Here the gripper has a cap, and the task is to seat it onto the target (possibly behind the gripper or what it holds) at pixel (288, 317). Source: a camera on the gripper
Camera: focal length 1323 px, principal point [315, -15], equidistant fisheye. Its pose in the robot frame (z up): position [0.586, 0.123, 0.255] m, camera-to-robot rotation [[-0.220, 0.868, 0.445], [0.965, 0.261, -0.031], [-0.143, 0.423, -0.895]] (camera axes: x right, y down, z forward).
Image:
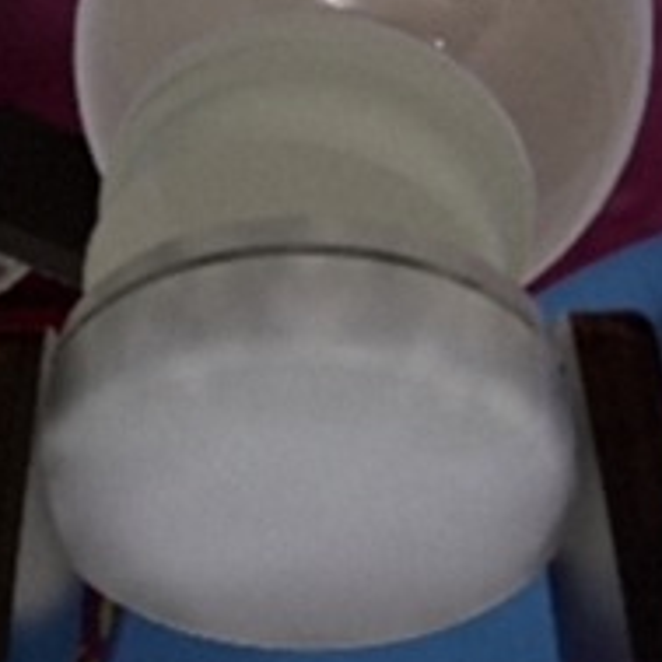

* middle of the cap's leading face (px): [307, 401]
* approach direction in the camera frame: [0.14, -0.42, 0.89]
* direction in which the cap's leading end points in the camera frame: [0.01, -0.54, 0.84]
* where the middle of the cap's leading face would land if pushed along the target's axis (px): [325, 321]
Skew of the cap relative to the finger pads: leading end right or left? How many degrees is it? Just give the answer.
right, 2°
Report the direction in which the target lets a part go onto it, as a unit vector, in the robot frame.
[0.00, 0.00, -1.00]
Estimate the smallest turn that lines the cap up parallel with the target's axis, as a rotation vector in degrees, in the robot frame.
[9, -5, 0]
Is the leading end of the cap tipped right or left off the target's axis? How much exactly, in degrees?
left, 9°
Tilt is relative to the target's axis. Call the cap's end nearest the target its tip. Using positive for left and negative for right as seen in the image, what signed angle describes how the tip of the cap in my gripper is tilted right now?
9°
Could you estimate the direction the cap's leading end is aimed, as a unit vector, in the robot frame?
[-0.09, -0.16, -0.98]
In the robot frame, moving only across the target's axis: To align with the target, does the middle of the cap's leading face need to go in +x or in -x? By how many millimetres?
+x, 1 mm
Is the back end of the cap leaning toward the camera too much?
No
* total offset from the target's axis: 3 mm
